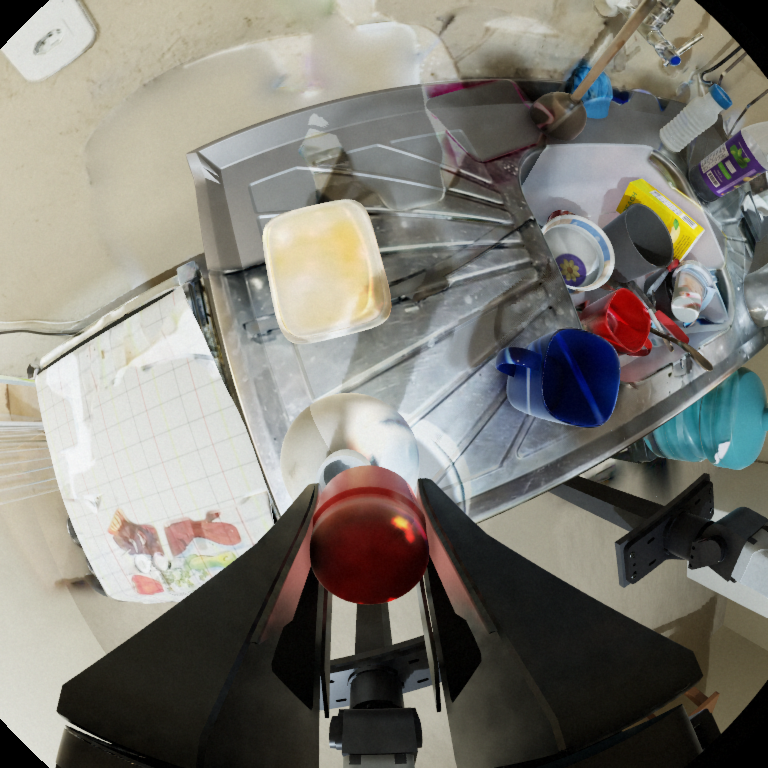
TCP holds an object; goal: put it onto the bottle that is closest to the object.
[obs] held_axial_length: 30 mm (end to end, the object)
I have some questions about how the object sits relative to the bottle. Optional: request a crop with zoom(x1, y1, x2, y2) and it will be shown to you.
zoom(270, 420, 440, 590)
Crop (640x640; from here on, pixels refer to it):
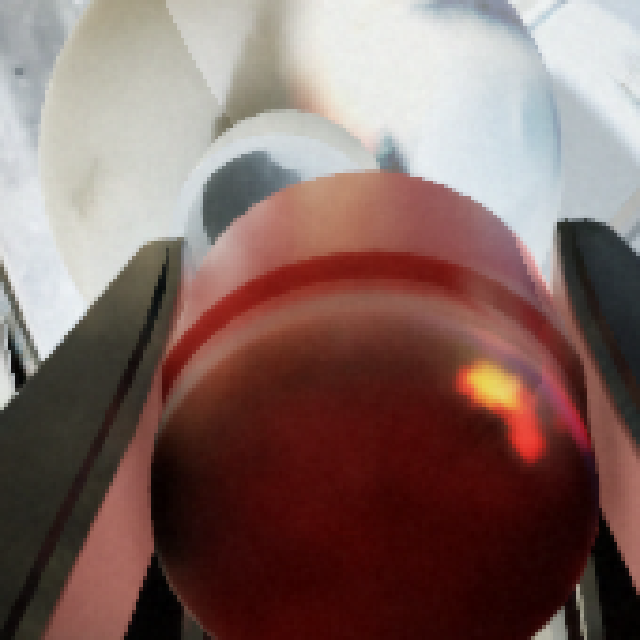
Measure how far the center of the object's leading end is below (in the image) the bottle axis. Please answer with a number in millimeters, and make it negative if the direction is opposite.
-0.5
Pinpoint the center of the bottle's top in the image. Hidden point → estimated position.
(280, 241)
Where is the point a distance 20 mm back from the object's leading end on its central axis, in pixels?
(373, 456)
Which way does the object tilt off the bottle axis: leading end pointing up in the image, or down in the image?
Up
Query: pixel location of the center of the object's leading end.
(369, 342)
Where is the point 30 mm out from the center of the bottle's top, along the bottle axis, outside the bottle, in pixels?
(255, 330)
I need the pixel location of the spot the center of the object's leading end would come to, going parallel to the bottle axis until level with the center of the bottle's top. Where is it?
(369, 236)
